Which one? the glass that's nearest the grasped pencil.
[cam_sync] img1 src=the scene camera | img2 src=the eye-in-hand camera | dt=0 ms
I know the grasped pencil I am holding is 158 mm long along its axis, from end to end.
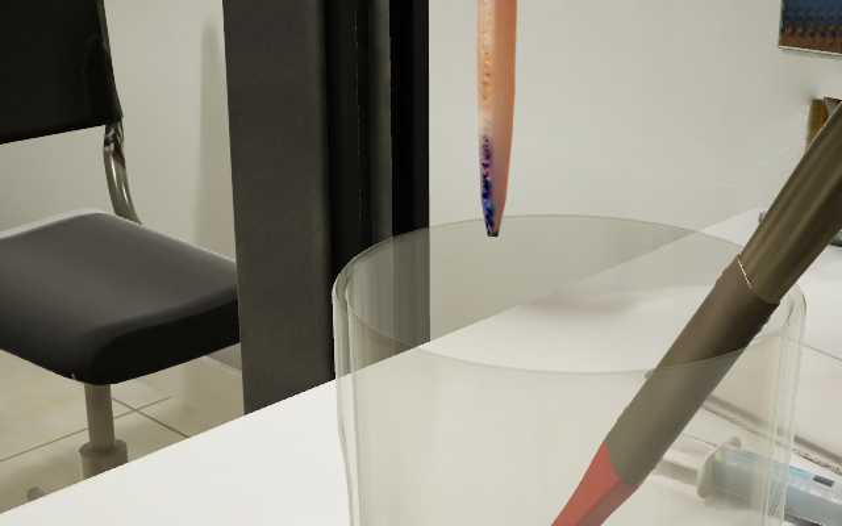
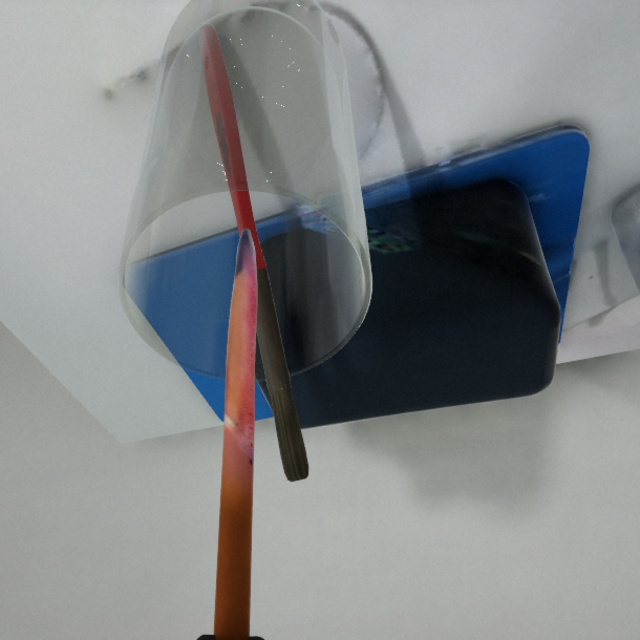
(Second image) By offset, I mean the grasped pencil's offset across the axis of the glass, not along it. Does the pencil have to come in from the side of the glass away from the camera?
No
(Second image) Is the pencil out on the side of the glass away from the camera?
No
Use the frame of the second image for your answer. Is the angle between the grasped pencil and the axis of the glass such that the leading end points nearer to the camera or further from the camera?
nearer
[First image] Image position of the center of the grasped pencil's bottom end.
(492, 237)
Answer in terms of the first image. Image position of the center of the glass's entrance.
(565, 282)
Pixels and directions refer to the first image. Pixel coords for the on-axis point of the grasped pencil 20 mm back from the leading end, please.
(494, 138)
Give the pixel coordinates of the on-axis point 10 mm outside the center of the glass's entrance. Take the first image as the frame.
(567, 229)
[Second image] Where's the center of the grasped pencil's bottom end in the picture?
(246, 230)
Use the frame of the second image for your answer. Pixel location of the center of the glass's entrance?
(244, 302)
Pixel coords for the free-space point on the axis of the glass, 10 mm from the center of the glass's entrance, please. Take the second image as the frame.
(243, 325)
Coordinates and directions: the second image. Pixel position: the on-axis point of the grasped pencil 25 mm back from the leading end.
(243, 295)
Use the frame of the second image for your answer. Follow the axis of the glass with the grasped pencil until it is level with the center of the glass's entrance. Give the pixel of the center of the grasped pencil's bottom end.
(246, 229)
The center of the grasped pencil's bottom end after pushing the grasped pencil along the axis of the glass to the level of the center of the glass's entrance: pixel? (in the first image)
(492, 239)
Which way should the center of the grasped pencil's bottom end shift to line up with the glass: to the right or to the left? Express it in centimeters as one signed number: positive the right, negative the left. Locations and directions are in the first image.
1.4
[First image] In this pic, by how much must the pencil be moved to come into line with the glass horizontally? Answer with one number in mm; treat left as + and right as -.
-14 mm
